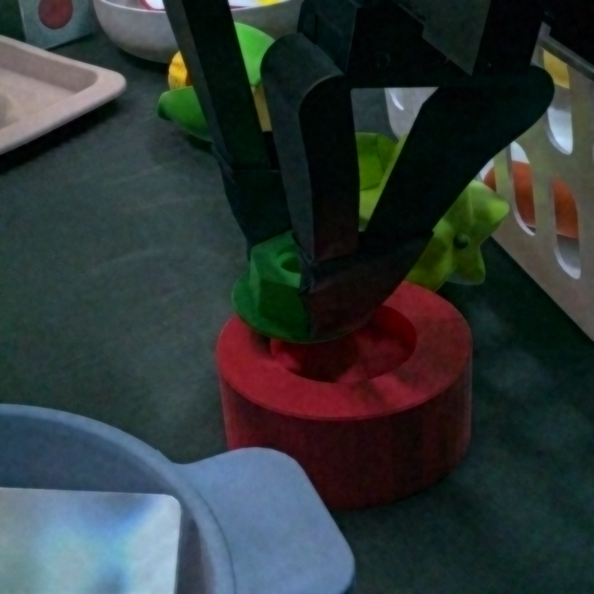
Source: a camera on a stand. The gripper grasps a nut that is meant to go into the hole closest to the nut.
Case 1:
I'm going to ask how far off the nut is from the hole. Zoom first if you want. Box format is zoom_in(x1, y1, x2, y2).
zoom_in(110, 160, 450, 500)
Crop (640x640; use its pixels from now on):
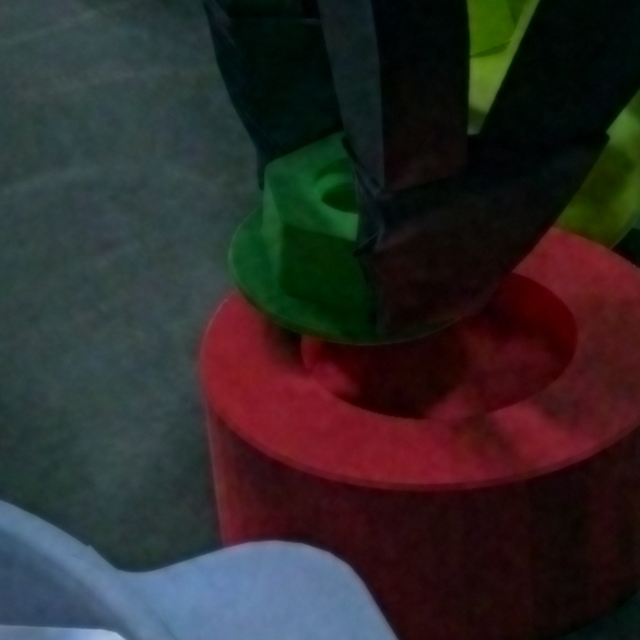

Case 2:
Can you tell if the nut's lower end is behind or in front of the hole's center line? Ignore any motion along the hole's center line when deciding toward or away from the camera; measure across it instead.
Behind

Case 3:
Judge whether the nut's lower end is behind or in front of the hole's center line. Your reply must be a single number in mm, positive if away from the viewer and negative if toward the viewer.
+10.8

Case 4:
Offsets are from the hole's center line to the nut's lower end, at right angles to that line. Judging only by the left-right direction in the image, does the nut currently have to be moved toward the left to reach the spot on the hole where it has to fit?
No

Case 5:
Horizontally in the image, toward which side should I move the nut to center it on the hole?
The right.

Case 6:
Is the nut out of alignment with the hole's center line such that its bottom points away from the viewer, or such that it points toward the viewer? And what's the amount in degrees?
Away, 5°

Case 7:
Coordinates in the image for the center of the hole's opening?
(438, 336)

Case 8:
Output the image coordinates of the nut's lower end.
(358, 267)

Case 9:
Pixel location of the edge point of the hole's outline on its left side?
(301, 345)

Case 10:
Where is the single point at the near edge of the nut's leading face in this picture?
(360, 348)

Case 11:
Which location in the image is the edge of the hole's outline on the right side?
(577, 327)

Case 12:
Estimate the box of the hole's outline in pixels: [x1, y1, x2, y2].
[302, 262, 577, 419]

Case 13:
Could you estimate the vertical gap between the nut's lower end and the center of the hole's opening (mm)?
4.6 mm

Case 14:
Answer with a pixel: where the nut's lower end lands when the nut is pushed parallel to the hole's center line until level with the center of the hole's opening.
(360, 296)

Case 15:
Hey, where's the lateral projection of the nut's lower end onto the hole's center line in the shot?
(437, 307)
